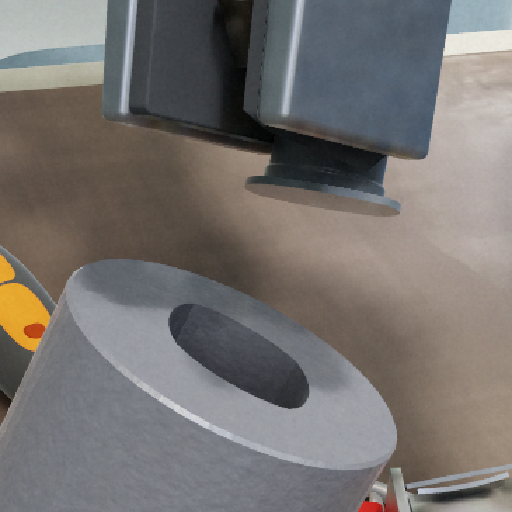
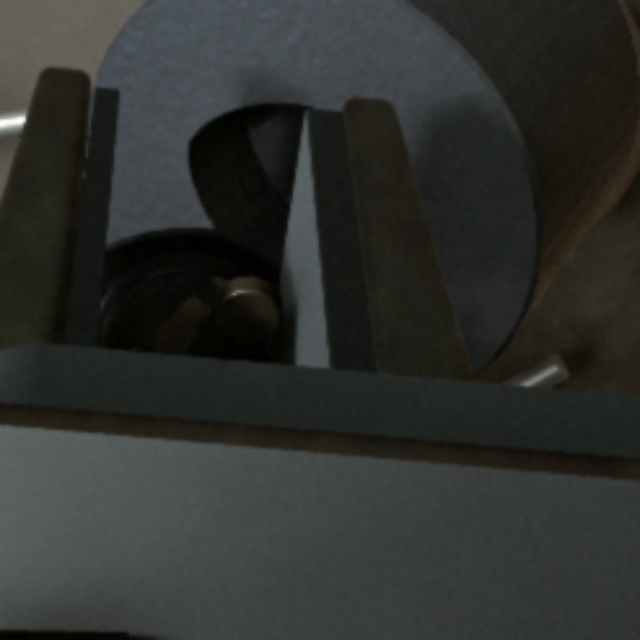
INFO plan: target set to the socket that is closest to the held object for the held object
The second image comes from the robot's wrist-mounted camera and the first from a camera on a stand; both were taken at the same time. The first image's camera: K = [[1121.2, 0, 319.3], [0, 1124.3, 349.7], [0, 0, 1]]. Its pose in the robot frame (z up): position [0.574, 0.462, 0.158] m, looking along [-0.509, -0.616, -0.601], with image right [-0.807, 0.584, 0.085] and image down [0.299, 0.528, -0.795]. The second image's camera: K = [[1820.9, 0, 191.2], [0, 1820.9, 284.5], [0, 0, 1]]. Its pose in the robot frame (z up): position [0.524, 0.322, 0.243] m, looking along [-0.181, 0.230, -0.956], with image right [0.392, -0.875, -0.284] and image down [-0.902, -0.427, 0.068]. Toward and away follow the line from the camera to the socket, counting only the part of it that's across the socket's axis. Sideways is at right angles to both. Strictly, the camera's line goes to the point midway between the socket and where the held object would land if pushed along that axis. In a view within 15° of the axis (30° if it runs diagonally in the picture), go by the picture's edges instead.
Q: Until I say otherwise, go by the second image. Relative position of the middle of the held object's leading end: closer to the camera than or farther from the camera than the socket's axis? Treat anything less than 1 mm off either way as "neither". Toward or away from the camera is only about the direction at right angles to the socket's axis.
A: neither

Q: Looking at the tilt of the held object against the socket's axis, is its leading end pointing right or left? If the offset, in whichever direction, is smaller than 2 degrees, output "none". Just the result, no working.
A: Left

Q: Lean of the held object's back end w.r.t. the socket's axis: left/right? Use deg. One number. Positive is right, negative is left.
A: 23
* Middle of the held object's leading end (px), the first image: x=320, y=200
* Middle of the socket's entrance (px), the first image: x=239, y=353
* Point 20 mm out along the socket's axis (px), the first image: x=304, y=230
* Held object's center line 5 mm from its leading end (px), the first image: x=327, y=163
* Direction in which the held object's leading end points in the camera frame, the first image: [-0.19, 0.98, 0.03]
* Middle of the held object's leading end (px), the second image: x=189, y=318
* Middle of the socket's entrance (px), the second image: x=299, y=202
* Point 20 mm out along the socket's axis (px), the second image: x=210, y=292
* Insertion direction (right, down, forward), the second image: [0.46, -0.46, 0.76]
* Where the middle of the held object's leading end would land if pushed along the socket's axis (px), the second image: x=300, y=204
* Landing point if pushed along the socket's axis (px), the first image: x=240, y=352
